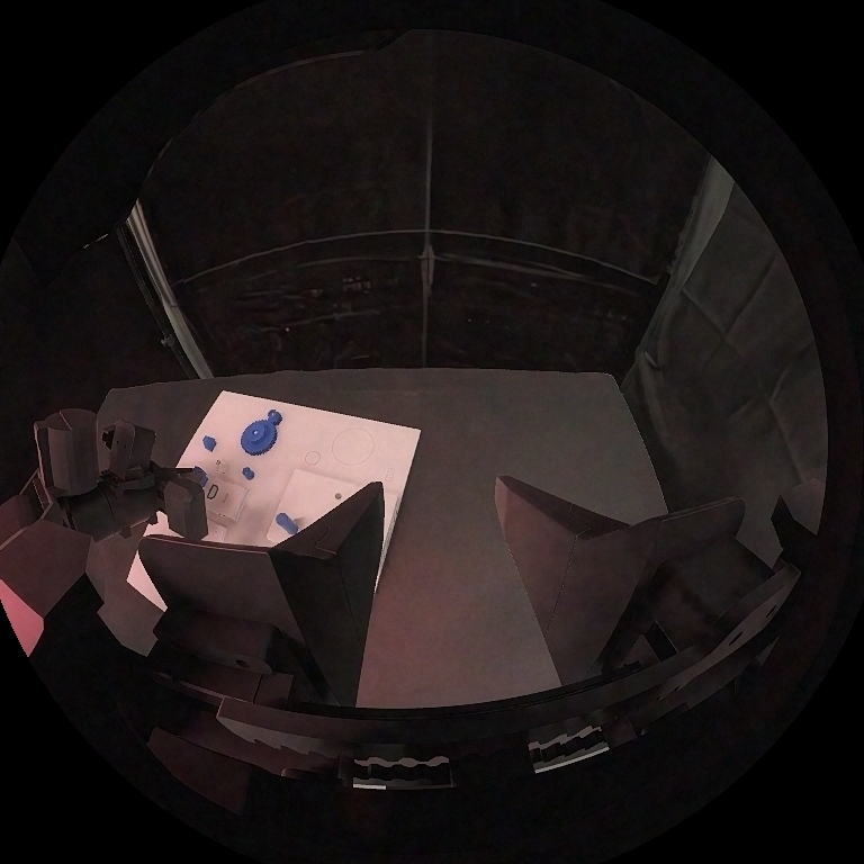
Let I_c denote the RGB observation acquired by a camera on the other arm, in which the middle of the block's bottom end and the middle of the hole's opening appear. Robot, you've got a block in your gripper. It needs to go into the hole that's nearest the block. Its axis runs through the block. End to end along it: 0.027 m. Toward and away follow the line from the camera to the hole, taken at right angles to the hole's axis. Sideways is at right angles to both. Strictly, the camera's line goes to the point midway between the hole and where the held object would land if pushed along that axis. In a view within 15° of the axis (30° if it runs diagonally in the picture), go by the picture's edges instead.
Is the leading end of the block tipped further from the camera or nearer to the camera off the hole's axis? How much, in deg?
Can't tell exactly from this view: probably between 25 deg nearer and 10 deg further. I'd look again from closer, or from another side.
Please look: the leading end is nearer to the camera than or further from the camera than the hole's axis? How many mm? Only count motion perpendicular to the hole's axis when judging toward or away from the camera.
Hard to tell from this view: somewhere between 9 mm nearer and 1 mm further. I'd look again from closer, or from another side.
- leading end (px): [204, 482]
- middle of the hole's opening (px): [213, 492]
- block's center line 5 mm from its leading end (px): [202, 480]
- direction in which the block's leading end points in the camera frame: [-0.03, 0.58, 0.81]
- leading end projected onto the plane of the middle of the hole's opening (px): [216, 492]
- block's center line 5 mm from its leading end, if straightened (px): [202, 480]
